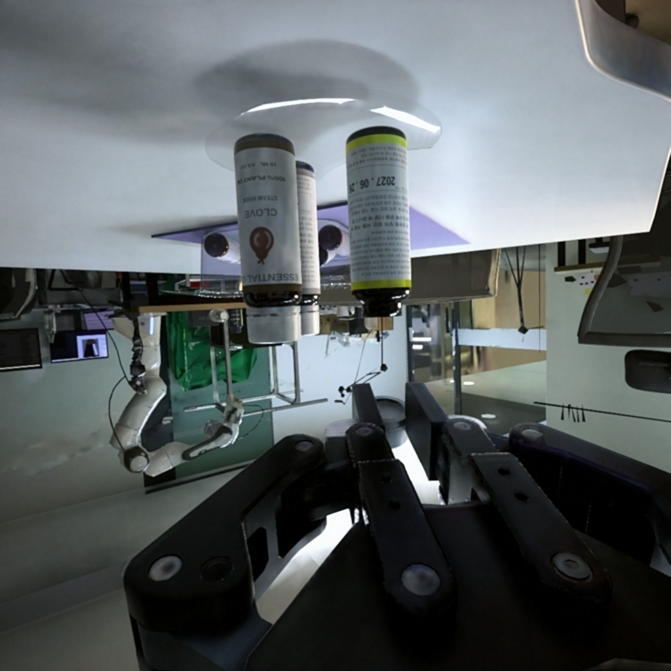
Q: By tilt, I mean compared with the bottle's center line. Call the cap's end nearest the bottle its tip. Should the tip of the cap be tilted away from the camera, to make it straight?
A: Yes
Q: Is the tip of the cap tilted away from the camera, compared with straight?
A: No
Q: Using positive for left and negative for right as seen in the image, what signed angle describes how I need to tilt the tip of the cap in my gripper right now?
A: 4°
